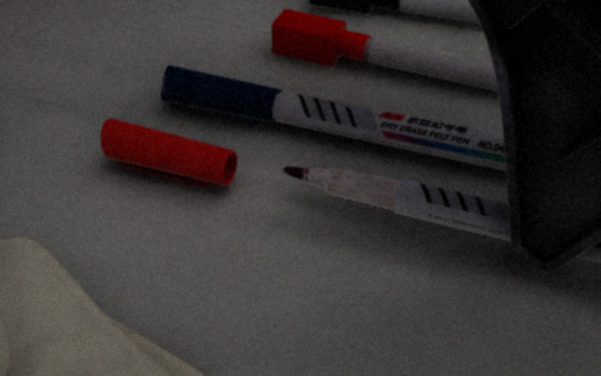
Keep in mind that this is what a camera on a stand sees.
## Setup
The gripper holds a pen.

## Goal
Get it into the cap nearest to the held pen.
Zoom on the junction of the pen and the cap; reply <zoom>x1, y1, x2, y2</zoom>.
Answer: <zoom>200, 90, 380, 270</zoom>
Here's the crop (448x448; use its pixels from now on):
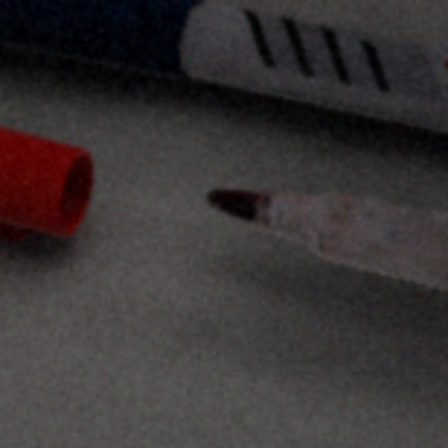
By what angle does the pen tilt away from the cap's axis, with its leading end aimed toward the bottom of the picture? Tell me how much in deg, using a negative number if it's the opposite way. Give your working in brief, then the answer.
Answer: Leading end at [207, 196]
20 mm back along its center line: [364, 233]
If it were straight, that would be at [365, 235]
The difference has a component of 2.5 px toward the top of the picture
At about 8.6 px/mm, that's 2.5 / 8.6 = 0.3 mm
Its rear end leans asin(0.3 / 20) = 1° that way, so its leading end points toward the bottom of the picture
Answer: 1
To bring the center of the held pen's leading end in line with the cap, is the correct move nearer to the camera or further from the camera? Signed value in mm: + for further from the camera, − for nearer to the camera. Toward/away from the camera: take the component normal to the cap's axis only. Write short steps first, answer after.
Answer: Leading end at [207, 196], cap at [76, 193]
Gap along the axis ≈ 17.1 mm
Pushed straight in, it lands at [76, 163]
Its miss has a component of 7.2 px nearer to the camera
Scale that way ≈ 2.9 px/mm
Offset = 7.2 / 2.9 = 2.5 mm
Answer: 2.5
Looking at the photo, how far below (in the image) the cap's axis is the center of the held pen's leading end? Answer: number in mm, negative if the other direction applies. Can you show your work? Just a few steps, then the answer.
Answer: Leading end at [207, 196], cap at [76, 193]
Gap along the axis ≈ 17.1 mm
Pushed straight in, it lands at [76, 163]
Its miss has a component of 29.0 px toward the top of the picture
Scale that way ≈ 8.33 px/mm
Offset = 29.0 / 8.33 = 3.5 mm
Answer: -3.5
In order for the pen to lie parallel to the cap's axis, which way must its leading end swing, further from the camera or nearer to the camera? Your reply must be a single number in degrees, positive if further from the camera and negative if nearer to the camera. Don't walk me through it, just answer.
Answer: -1
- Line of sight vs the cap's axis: 70°
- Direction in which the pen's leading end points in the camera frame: [-0.92, -0.22, 0.32]
